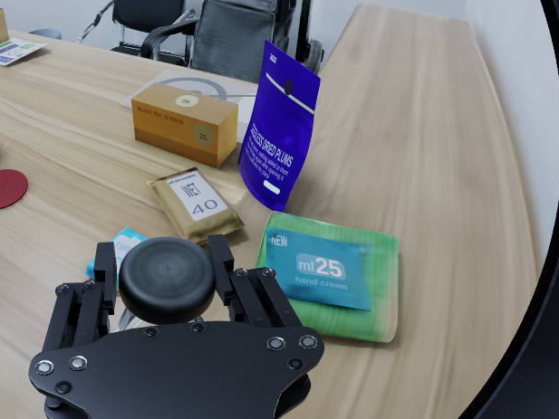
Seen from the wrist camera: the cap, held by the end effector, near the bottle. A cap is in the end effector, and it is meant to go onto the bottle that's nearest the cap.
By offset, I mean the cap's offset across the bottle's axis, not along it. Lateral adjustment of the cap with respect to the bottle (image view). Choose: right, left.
Left
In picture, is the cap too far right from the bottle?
Yes
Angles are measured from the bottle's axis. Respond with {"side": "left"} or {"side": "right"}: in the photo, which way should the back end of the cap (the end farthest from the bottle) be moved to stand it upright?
{"side": "left"}
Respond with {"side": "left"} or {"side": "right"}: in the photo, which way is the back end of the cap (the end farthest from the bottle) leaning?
{"side": "right"}
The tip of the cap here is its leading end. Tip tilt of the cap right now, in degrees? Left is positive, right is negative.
+4°
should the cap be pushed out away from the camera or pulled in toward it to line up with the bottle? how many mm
pulled in toward the camera, 10.3 mm
